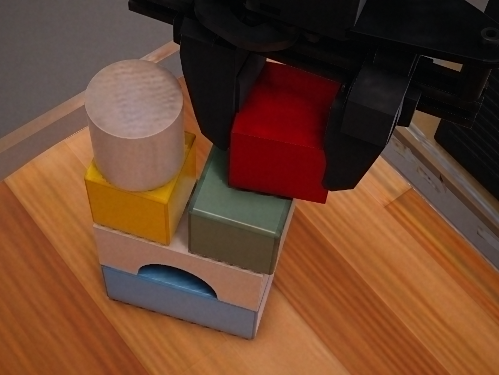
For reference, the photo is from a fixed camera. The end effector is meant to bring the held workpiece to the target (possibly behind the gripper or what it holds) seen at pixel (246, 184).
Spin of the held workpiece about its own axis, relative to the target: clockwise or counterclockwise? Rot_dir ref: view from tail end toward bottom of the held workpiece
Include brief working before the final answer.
Across its bottom, its midline runs from x=237, y=149 to x=331, y=167
Matched to the target, that would run from x=238, y=145 to x=331, y=170
So it's rolled about 6° counterclockwise
Answer: counterclockwise
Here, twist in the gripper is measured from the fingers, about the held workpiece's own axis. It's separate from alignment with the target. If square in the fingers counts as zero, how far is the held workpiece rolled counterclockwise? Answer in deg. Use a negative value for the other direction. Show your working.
Across its bottom, its midline runs from x=237, y=149 to x=331, y=167
Square in the fingers, that would run from x=239, y=141 to x=329, y=174
So it's rolled about 11° counterclockwise
Answer: 11
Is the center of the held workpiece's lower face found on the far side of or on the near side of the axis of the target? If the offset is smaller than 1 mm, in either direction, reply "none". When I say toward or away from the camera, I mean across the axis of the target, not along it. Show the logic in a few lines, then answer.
Bottom at x=284, y=157, target at x=246, y=184
Gap along the axis ≈ 1.5 mm
Pushed straight on, it lands at x=283, y=160
Its miss has a component of 28.9 px to the far side
Scale that way ≈ 2.66 px/mm
Offset = 28.9 / 2.66 = 10.9 mm
Answer: far side
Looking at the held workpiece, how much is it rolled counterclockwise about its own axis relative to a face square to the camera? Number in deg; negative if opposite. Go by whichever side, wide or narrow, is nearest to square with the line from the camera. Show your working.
Across its bottom, its midline runs from x=237, y=149 to x=331, y=167
Square to the camera, that would run from x=236, y=151 to x=332, y=165
So it's rolled about 3° clockwise
Answer: -3
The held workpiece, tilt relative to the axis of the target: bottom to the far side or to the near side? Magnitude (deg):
0°
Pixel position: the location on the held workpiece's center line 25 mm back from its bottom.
x=291, y=111
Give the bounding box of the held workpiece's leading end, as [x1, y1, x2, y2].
[227, 114, 338, 204]
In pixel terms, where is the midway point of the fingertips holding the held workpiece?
x=286, y=141
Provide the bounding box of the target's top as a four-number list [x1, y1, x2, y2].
[186, 136, 304, 236]
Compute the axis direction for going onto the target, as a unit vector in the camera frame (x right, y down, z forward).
[-0.05, 0.52, 0.85]
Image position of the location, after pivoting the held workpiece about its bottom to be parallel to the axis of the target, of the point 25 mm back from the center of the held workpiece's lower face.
x=291, y=111
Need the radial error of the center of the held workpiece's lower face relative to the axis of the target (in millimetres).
15.3 mm
